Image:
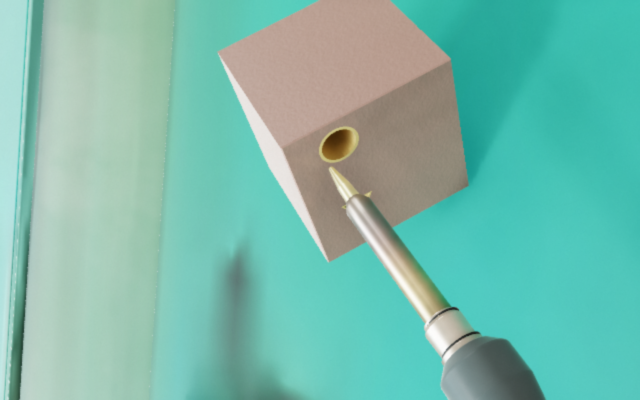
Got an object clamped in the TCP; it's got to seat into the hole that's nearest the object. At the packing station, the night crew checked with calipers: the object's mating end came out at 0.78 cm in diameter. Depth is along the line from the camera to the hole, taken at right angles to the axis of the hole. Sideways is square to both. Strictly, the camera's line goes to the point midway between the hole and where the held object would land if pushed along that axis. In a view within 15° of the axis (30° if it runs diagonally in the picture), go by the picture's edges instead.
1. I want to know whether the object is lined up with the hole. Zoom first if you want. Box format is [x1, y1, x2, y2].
[250, 100, 400, 250]
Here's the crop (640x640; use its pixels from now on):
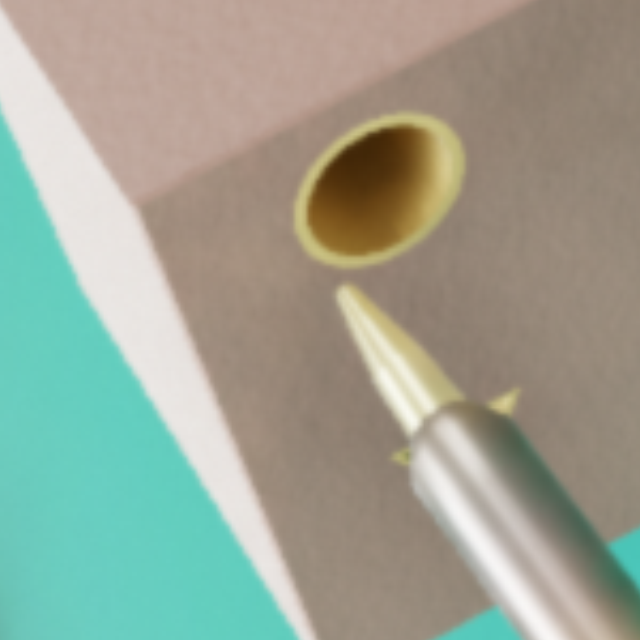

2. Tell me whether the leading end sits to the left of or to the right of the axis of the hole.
left

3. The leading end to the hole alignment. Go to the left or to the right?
right

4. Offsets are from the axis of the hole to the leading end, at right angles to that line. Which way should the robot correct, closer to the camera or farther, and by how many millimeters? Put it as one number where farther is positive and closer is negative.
-1.7 mm

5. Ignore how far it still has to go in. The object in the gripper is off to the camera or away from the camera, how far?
Away from the camera, 1.7 mm.

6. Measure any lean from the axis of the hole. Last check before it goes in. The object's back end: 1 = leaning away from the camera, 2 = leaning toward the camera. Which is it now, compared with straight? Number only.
1

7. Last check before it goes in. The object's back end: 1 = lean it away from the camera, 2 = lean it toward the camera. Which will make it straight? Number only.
2
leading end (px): (341, 287)
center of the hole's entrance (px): (379, 191)
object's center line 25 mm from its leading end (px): (534, 550)
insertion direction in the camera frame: [-0.42, -0.63, 0.65]
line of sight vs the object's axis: 55.3°
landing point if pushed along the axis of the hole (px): (319, 257)
